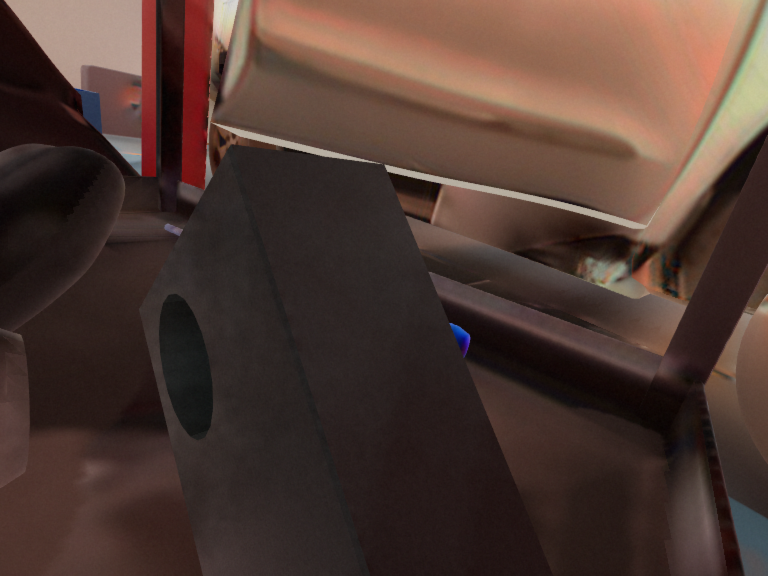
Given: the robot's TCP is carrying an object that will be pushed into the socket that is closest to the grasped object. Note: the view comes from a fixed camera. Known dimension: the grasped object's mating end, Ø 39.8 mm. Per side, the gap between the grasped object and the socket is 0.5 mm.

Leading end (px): [20, 402]
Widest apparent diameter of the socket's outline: 148 px
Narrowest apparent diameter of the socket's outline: 47 px
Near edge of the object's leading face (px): [29, 400]
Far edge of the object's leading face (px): [13, 403]
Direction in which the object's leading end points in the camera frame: [0.69, 0.00, 0.72]
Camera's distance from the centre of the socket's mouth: 13.0 cm
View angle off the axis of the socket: 73°
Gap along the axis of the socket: 33.6 mm
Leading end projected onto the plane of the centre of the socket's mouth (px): [159, 370]

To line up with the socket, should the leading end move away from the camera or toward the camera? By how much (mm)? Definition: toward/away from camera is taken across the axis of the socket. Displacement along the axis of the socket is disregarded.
Toward, 23.6 mm

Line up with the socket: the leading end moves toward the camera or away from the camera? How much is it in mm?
Toward, 23.6 mm

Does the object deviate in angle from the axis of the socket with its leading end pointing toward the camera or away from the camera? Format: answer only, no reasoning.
Away

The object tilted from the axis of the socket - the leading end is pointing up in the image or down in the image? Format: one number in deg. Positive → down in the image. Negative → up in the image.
+6

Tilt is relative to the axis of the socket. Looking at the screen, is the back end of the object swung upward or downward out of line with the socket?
upward
